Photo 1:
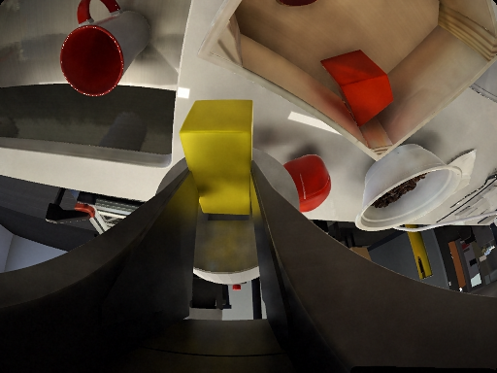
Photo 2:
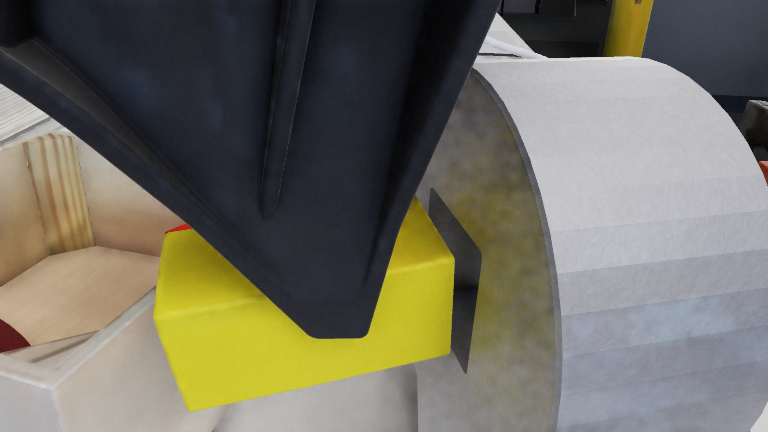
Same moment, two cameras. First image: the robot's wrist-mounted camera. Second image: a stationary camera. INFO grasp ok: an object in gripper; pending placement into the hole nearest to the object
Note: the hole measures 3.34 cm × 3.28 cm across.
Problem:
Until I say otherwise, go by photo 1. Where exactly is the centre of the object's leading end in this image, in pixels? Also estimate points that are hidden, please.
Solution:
[228, 195]

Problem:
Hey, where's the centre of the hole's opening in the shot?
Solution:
[224, 197]

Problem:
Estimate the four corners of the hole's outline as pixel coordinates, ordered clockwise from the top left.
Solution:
[201, 177], [249, 176], [250, 220], [196, 220]

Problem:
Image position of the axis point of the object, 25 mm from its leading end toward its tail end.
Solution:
[224, 168]

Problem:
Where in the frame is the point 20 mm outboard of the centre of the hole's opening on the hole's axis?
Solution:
[220, 179]

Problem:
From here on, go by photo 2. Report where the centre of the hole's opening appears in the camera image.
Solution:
[447, 276]

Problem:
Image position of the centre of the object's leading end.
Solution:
[432, 271]

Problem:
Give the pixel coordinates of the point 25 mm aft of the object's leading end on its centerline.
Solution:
[330, 291]

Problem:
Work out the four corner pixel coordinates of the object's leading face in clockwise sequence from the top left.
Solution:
[414, 190], [456, 257], [452, 356], [415, 281]

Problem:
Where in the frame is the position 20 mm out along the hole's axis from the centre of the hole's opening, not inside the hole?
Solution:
[365, 285]

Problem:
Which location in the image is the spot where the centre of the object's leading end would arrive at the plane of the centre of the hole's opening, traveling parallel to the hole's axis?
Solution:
[443, 270]

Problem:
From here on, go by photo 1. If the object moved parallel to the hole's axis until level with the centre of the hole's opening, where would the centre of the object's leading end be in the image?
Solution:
[228, 197]

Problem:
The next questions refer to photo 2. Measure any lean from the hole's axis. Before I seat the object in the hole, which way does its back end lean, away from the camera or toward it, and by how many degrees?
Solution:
Away from the camera, by 2 degrees.

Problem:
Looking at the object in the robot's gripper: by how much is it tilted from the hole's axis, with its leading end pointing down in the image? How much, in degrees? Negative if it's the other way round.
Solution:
-4

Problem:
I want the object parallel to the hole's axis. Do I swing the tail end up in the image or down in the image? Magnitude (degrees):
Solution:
4° up

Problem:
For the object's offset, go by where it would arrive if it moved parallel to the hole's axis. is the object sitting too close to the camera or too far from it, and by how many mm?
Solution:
too far from the camera, 3 mm

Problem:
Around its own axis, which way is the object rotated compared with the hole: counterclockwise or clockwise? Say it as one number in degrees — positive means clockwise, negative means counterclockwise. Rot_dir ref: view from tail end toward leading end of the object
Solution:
4

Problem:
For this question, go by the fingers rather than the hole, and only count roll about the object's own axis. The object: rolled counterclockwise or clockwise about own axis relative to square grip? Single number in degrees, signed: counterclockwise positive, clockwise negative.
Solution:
-5
